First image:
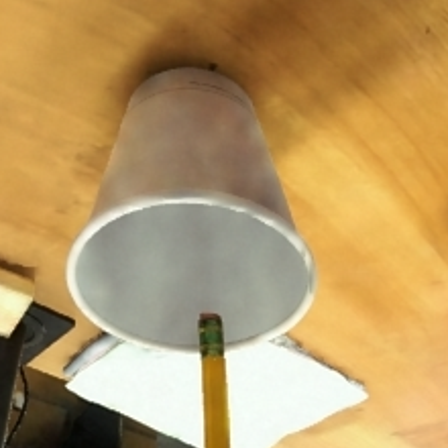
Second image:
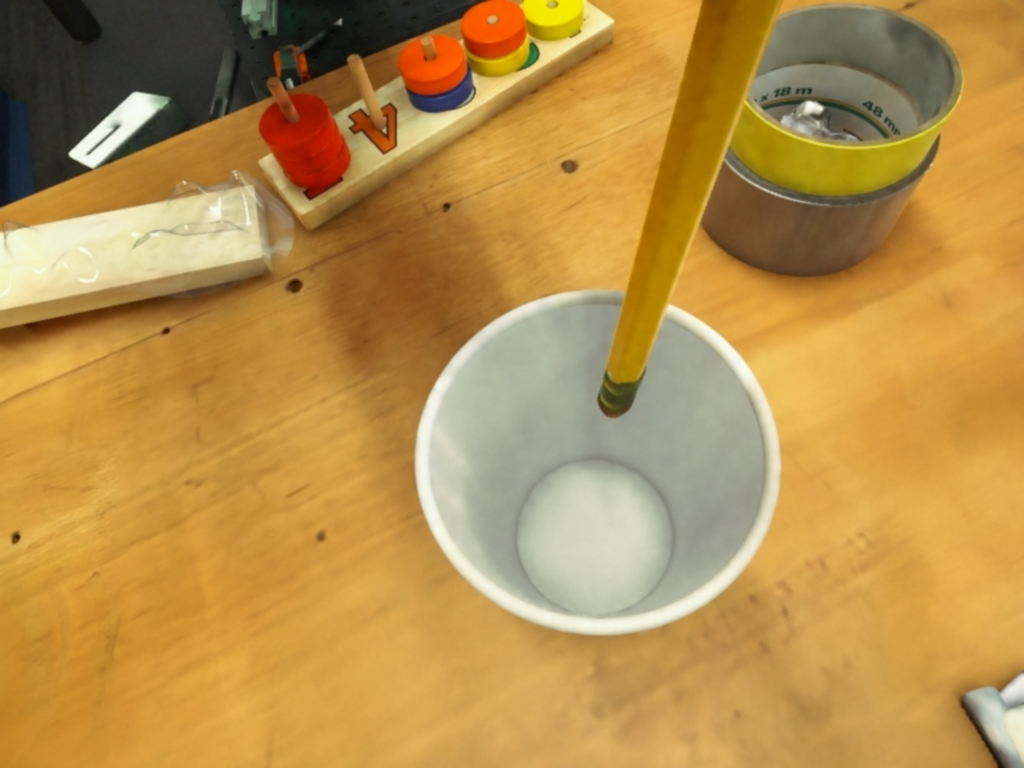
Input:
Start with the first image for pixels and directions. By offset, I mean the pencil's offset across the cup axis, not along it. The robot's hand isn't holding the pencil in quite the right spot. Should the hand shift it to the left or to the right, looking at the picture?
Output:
It should shift it to the left.
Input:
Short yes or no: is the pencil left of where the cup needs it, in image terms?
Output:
No
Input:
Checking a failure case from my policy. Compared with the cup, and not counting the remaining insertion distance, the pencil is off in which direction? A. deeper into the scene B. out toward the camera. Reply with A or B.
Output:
A
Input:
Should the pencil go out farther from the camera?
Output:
No
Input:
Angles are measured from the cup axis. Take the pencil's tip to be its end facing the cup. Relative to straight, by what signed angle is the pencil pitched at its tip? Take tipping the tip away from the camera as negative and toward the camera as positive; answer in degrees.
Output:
+6°
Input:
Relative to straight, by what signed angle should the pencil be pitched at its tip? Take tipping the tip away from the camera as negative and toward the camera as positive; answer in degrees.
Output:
-6°
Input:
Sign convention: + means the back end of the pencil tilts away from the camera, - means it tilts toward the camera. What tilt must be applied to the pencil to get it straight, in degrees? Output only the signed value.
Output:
-6
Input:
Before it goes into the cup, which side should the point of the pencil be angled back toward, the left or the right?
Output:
It should be angled back toward the right.
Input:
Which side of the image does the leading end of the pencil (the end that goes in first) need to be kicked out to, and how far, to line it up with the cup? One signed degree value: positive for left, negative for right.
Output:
-4°
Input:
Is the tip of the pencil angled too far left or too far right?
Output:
Too far left
